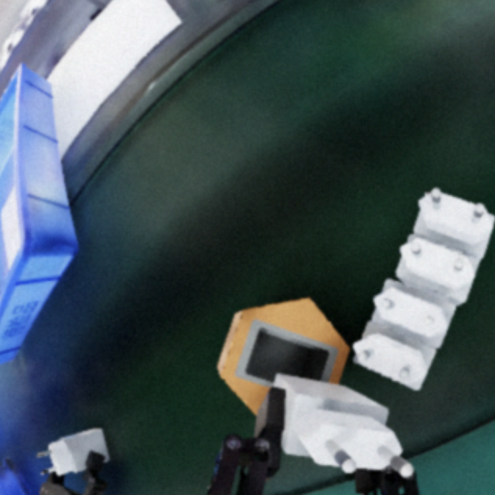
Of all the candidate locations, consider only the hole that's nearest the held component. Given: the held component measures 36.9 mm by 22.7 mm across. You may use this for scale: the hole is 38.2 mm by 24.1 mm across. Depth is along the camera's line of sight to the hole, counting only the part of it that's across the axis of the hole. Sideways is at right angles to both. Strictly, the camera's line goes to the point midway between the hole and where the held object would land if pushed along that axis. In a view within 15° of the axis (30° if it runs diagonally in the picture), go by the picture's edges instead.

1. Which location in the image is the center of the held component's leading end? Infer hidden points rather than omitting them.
(307, 401)

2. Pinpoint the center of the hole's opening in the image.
(288, 362)

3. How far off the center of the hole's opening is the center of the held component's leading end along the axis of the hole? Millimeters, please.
Unclear from nearly end-on: about 0 to 8 mm. A look from the side would help.

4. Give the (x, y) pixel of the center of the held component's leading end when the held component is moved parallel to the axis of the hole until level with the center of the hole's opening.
(304, 400)

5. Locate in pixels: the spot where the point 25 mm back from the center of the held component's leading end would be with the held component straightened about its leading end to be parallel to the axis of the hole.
(324, 413)

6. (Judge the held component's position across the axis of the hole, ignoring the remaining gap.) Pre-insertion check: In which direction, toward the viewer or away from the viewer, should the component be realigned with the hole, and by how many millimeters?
Toward the viewer, 17.0 mm

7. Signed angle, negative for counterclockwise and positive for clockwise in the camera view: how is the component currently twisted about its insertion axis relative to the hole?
-6.8°

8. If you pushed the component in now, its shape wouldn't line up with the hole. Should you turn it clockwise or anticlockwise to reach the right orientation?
Turn it clockwise.

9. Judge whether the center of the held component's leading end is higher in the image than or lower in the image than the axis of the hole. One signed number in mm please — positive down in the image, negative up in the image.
12.9

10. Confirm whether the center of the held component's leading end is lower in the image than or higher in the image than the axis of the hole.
lower

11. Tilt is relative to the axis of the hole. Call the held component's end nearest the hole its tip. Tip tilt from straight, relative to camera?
1.8° away from the camera.

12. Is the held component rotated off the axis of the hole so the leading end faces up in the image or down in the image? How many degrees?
3.0 degrees up
